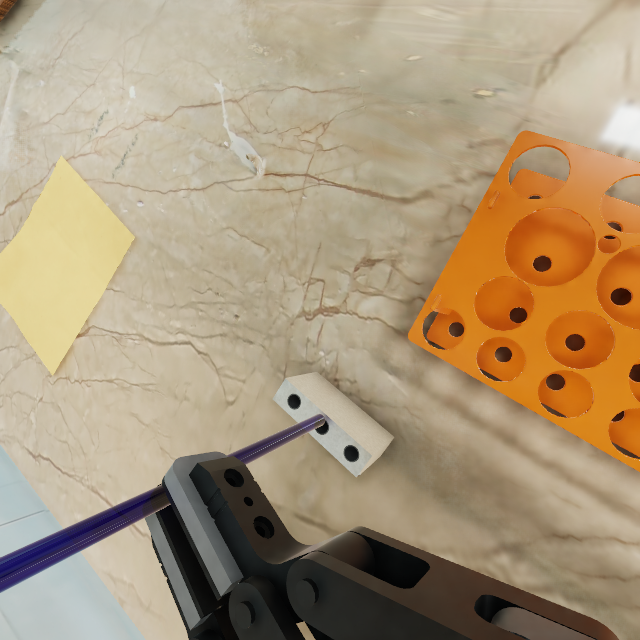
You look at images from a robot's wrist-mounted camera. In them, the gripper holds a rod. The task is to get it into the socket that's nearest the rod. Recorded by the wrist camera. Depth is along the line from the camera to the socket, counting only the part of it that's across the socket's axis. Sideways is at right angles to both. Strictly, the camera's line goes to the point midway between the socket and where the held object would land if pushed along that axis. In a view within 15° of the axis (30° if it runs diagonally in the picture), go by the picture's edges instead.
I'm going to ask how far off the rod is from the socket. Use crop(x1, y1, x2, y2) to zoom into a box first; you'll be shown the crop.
crop(250, 380, 350, 480)
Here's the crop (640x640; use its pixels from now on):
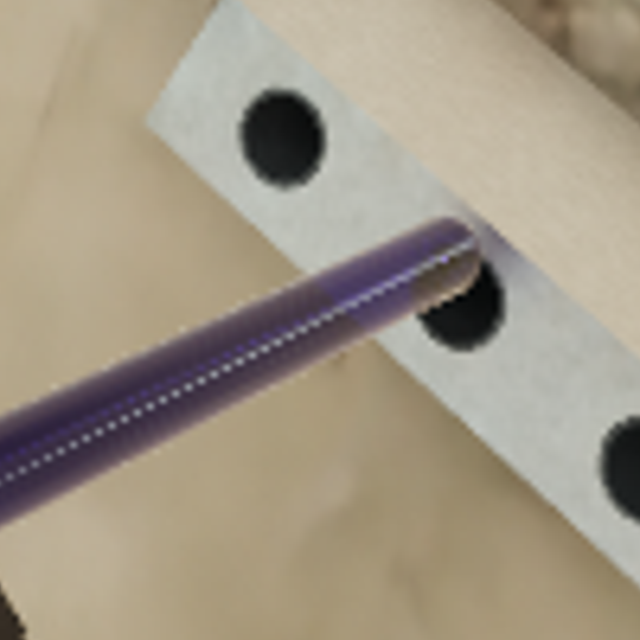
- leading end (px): (458, 248)
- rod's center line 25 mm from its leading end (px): (315, 317)
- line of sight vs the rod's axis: 28 deg
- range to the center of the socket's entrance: 21.9 cm
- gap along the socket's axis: 0.9 mm
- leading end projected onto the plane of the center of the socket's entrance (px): (463, 246)
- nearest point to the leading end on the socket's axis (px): (453, 300)
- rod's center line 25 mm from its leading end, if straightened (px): (310, 313)
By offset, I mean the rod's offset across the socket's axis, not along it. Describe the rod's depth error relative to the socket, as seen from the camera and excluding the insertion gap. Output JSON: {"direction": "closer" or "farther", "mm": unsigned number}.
{"direction": "closer", "mm": 2.4}
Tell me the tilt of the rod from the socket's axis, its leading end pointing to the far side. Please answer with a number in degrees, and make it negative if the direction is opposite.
1
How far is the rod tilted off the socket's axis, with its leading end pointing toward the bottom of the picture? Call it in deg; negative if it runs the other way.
-1
